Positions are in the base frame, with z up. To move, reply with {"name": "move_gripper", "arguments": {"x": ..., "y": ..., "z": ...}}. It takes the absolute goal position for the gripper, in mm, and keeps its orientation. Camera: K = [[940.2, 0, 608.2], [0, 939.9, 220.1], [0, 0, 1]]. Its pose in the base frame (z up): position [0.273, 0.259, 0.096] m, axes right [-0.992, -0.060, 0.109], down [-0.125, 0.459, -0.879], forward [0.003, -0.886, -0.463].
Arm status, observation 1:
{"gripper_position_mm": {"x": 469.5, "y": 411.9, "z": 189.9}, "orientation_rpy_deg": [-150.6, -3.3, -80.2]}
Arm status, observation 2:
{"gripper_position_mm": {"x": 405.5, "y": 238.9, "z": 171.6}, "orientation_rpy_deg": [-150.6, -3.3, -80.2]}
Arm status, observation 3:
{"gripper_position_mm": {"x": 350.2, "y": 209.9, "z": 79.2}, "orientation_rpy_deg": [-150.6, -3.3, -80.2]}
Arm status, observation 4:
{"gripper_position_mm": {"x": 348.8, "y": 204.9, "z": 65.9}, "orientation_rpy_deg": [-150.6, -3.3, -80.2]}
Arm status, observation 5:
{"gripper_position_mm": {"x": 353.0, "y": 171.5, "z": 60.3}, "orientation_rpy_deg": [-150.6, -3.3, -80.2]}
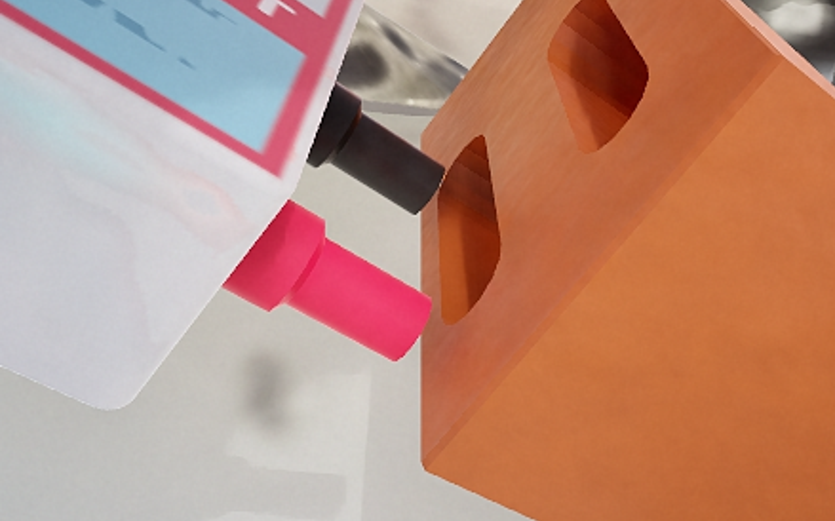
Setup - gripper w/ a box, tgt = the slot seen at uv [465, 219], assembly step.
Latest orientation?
[-150.6, -3.3, -80.2]

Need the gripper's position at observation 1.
{"x": 469.5, "y": 411.9, "z": 189.9}

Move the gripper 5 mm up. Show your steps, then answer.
Now at {"x": 353.0, "y": 171.5, "z": 60.3}
Move by {"x": 0.0, "y": 0.0, "z": 5.0}
x: 353.0 + 0.0 = 353.0
y: 171.5 + 0.0 = 171.5
z: 60.3 + 5.0 = 65.3
So: {"name": "move_gripper", "arguments": {"x": 353.0, "y": 171.5, "z": 65.3}}
